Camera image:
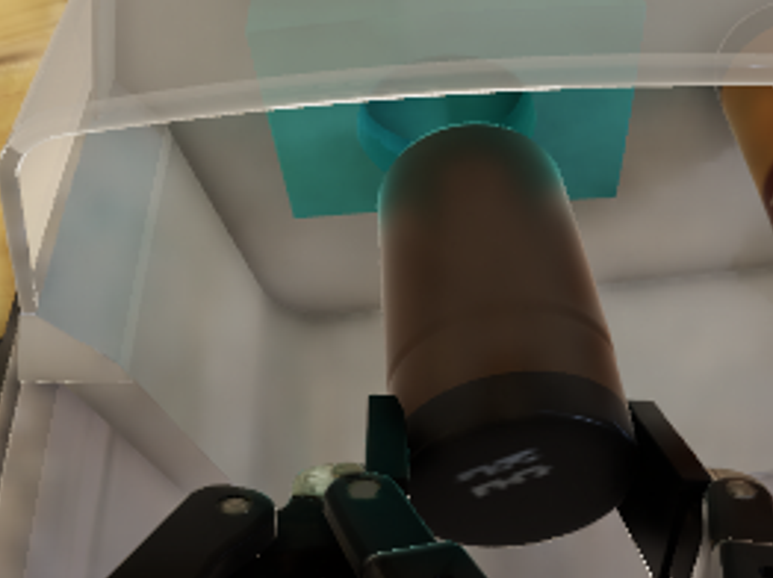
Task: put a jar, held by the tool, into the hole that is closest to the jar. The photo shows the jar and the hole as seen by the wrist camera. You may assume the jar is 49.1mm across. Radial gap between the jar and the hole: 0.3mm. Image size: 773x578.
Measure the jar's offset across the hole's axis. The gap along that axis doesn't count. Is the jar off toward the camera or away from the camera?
away from the camera
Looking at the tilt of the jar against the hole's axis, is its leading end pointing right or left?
Left
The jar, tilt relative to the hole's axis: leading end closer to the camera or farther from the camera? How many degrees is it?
Farther, 8.9 degrees
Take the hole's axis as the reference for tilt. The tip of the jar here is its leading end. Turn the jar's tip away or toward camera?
toward
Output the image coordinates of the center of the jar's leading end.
(469,192)
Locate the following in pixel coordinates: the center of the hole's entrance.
(446,125)
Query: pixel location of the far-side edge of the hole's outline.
(455,186)
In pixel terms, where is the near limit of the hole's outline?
(436,55)
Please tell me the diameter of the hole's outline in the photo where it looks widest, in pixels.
179 px
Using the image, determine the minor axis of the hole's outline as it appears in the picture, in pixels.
132 px
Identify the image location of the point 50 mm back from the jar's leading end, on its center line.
(493,330)
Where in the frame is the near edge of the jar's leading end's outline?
(460,120)
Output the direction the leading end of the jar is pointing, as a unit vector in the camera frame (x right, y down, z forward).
[0.01, -0.74, 0.68]
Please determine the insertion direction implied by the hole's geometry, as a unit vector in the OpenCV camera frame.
[0.02, -0.84, 0.55]
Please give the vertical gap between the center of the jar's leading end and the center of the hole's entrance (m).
0.0201 m
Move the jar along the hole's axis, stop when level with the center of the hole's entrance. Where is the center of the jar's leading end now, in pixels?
(462,140)
